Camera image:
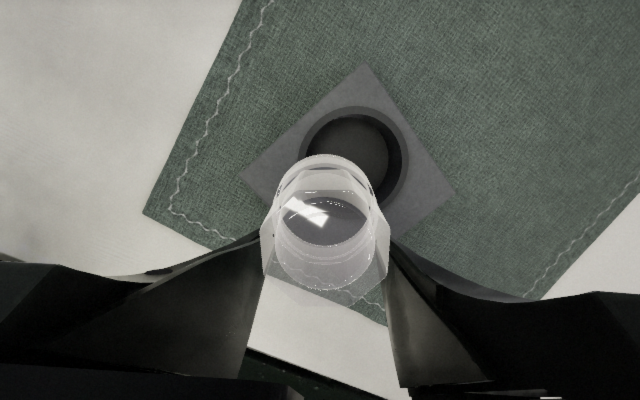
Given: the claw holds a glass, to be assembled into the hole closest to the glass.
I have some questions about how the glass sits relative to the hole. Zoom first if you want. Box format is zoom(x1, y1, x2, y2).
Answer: zoom(210, 40, 480, 310)
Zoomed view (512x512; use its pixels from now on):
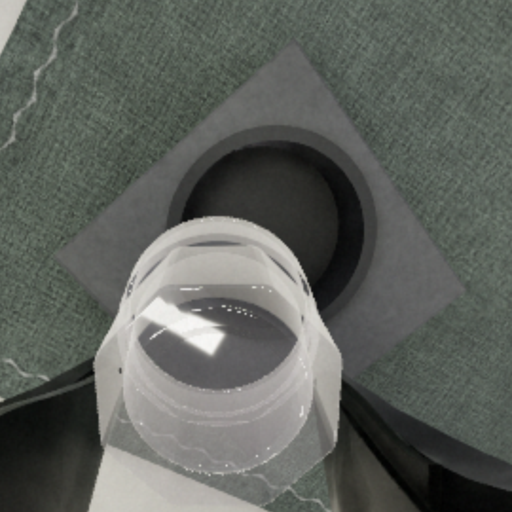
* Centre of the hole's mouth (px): (272, 239)
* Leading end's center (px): (217, 309)
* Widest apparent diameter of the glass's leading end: 183 px
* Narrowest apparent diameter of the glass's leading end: 176 px
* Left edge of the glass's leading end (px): (126, 309)
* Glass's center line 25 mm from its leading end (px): (217, 326)
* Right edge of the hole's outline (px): (363, 238)
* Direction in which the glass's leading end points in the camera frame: [0.02, -0.26, 0.97]
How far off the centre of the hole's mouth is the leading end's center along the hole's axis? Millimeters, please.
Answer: Hard to tell from nearly end-on: probably 0 to 9 mm. A side view would settle it.
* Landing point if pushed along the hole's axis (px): (216, 306)
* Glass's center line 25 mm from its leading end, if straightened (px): (223, 327)
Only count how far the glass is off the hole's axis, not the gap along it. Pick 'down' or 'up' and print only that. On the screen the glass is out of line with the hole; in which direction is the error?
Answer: down
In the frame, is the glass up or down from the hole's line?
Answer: It's down from the line in the frame.
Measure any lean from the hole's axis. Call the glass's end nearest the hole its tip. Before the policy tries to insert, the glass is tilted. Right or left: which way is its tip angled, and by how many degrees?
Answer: Right, 5 degrees
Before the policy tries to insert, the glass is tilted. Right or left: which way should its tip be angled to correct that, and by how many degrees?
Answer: Left, 5 degrees
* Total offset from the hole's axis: 40 mm
